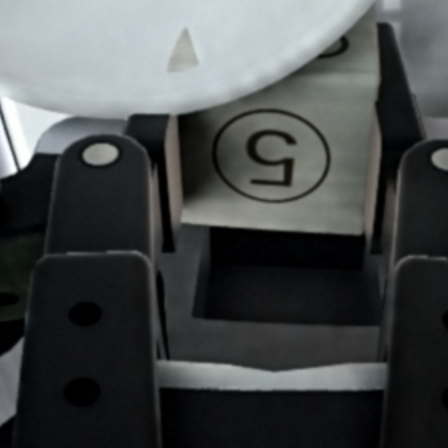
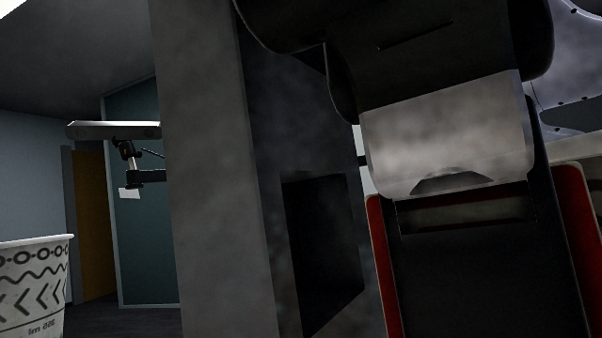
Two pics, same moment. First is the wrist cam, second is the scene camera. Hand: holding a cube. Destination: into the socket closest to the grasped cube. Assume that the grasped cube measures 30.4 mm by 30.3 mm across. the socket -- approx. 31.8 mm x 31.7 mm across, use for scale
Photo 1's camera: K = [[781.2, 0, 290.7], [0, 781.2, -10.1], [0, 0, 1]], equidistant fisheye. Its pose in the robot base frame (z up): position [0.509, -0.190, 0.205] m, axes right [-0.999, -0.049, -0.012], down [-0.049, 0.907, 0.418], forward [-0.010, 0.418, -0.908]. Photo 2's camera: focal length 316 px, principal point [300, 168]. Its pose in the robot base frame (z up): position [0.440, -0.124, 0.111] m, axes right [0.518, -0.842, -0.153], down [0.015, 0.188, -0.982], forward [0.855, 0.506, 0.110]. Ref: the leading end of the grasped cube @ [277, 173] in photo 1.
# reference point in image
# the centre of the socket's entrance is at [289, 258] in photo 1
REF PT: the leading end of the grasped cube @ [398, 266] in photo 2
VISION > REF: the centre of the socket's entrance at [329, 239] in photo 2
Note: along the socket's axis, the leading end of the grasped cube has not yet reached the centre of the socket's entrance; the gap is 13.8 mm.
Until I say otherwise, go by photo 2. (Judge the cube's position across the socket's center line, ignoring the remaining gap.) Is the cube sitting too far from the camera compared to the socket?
Yes
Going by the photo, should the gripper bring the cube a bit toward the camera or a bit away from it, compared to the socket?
A bit toward the camera, 4.2 mm.
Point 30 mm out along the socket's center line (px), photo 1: [298, 122]
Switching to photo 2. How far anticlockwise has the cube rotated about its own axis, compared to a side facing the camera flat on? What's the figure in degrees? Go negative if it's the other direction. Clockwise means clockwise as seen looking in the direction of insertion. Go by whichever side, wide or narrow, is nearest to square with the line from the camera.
10
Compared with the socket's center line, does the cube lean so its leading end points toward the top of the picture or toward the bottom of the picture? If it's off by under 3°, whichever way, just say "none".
none
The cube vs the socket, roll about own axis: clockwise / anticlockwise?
Clockwise
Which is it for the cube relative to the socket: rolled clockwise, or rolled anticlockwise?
Clockwise
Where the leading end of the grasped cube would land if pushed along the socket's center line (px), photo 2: [339, 268]
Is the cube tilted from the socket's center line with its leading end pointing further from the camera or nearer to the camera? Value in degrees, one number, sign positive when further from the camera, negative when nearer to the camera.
-1
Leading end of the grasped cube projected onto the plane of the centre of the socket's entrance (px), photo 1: [274, 231]
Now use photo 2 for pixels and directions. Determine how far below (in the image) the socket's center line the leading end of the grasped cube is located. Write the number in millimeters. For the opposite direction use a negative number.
6.6
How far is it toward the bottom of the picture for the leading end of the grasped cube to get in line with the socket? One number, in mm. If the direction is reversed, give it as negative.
-6.6
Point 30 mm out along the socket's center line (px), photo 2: [476, 226]
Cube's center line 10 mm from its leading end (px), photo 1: [278, 128]
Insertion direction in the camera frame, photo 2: [-0.84, 0.19, 0.51]
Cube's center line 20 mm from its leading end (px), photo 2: [509, 261]
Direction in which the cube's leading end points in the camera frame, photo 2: [-0.85, 0.20, 0.49]
